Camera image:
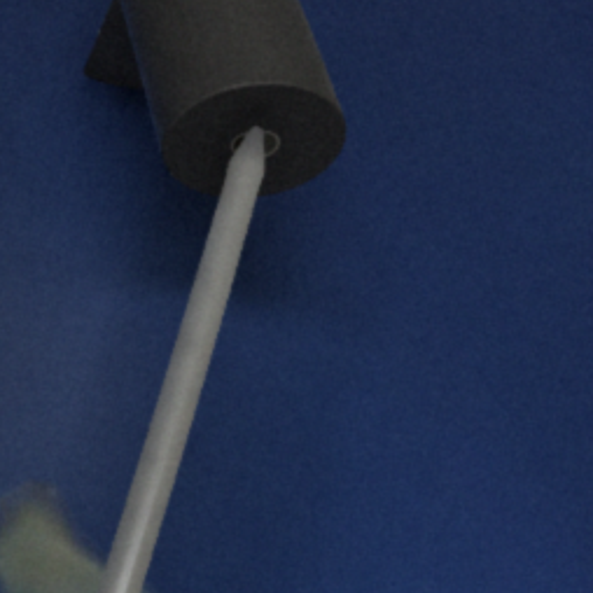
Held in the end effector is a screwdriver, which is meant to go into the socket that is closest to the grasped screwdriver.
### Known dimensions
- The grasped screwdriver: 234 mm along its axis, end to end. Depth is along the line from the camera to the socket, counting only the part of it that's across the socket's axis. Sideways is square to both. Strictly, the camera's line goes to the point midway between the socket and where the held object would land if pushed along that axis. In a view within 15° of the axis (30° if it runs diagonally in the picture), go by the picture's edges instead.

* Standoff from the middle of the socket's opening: 3 mm
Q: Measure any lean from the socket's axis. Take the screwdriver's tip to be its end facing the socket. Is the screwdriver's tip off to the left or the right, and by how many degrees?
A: The right, 22.1°
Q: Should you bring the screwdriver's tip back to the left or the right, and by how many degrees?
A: The left, 22.1°
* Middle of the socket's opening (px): (255, 144)
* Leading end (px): (257, 129)
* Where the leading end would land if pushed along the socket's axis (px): (254, 119)
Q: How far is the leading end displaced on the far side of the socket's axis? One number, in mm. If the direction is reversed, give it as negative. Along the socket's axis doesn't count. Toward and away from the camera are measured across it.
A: -8
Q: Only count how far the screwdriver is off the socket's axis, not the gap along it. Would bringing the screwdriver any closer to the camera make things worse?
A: Yes
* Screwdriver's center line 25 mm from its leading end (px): (229, 223)
